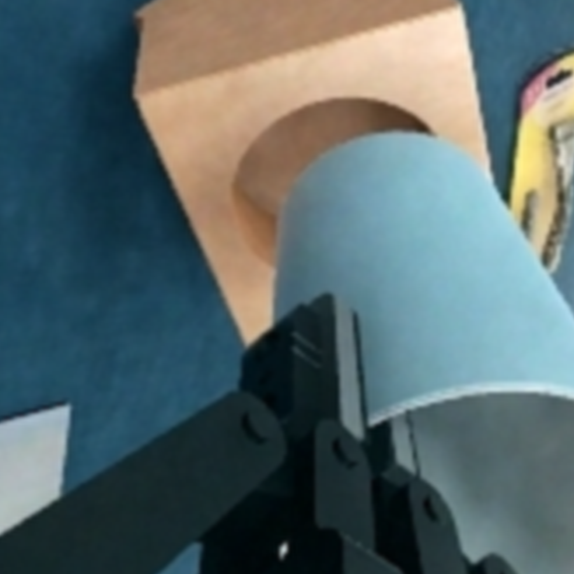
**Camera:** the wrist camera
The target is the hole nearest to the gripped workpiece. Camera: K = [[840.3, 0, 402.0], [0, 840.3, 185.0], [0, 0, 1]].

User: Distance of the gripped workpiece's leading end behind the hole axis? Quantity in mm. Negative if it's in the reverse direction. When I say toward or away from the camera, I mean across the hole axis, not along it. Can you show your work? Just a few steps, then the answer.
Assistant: Leading end at (387, 222), hole at (344, 196)
Gap along the axis ≈ 22.5 mm
Pushed straight in, it lands at (374, 182)
Its miss has a component of 5.2 px toward the viewer
Scale that way ≈ 2.57 px/mm
Offset = 5.2 / 2.57 = 2.0 mm
So: -2.0

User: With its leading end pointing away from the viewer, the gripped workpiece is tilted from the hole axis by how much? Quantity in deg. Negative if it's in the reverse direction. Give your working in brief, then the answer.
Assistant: If it were straight, the gripped workpiece would be seen about 38° from end-on
It's seen about 38° from end-on
Its back end leans 38 - 38 = 0°
So: 0

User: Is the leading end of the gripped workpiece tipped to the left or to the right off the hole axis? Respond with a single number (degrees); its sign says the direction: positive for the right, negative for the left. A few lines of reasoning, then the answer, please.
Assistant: Leading end at (387, 222)
50 mm back along its center line: (418, 342)
If it were straight, that would be at (425, 339)
The difference has a component of 7.2 px to the left
At about 4.01 px/mm, that's 7.2 / 4.01 = 1.8 mm
Its back end leans asin(1.8 / 50) = 2° that way, so its leading end points to the right
So: 2
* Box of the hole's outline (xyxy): [231, 97, 451, 281]
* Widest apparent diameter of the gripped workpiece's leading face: 218 px
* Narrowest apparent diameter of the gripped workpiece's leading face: 172 px
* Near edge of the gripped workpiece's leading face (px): (363, 133)
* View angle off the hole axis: 35°
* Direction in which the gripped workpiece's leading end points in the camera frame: [-0.17, -0.56, 0.81]
